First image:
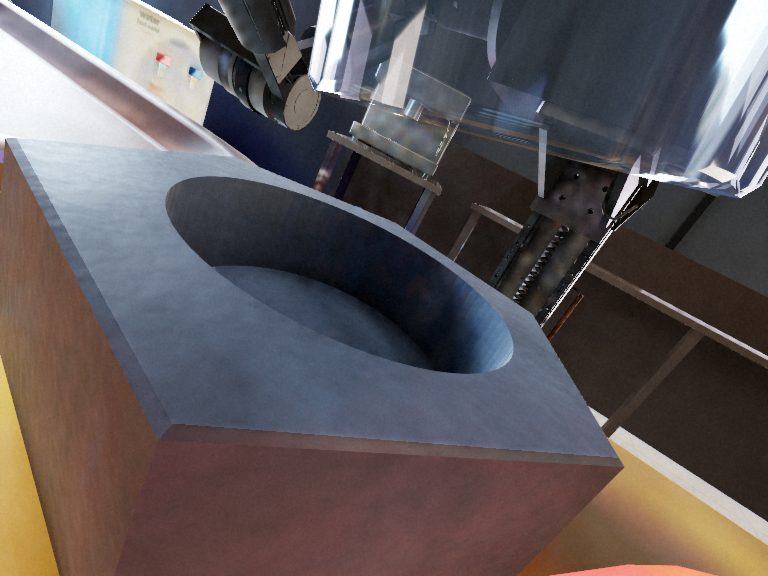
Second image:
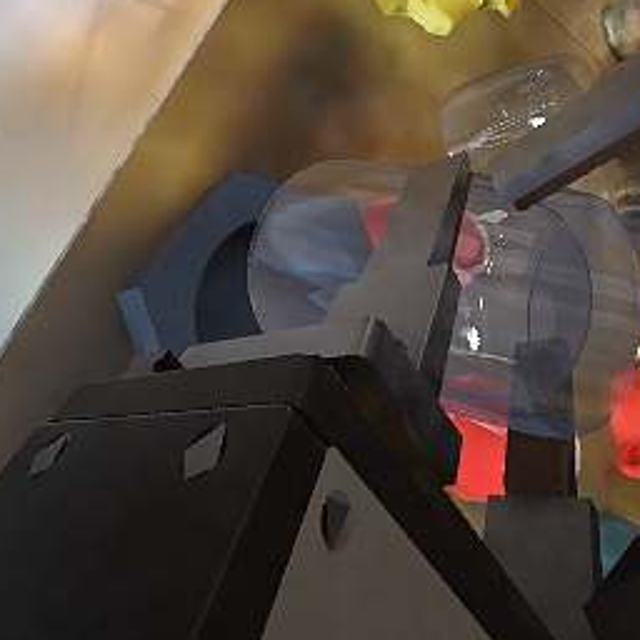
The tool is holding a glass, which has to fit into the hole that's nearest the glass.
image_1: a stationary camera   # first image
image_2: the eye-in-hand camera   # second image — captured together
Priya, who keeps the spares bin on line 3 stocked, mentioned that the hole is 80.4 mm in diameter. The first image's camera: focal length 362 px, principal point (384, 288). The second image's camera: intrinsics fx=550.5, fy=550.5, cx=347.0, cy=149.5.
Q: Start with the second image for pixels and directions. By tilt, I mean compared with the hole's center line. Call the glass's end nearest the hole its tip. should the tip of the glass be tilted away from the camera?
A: yes
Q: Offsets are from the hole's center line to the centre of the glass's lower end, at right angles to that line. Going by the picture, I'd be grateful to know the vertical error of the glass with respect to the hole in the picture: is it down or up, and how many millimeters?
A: Up, 15 mm
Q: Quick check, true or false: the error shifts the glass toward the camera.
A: False
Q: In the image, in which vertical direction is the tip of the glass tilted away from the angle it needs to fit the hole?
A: Up
